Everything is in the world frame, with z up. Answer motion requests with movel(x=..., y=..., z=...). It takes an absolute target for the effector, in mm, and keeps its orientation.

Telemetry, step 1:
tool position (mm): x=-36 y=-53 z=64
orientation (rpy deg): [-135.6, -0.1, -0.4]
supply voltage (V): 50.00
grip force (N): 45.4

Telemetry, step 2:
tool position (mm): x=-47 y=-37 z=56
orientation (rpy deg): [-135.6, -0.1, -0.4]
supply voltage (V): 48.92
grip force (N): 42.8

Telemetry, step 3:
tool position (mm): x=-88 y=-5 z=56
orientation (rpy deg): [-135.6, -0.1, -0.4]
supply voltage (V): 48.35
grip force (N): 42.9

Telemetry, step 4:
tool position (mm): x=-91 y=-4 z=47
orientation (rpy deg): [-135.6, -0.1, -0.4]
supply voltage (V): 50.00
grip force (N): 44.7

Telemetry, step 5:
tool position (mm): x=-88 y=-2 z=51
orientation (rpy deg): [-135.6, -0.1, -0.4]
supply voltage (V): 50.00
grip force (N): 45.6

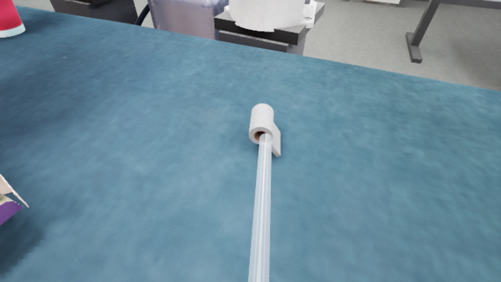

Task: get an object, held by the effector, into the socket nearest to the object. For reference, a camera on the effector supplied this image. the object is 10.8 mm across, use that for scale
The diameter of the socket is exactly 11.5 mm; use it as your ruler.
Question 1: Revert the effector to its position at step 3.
movel(x=-88, y=-5, z=56)
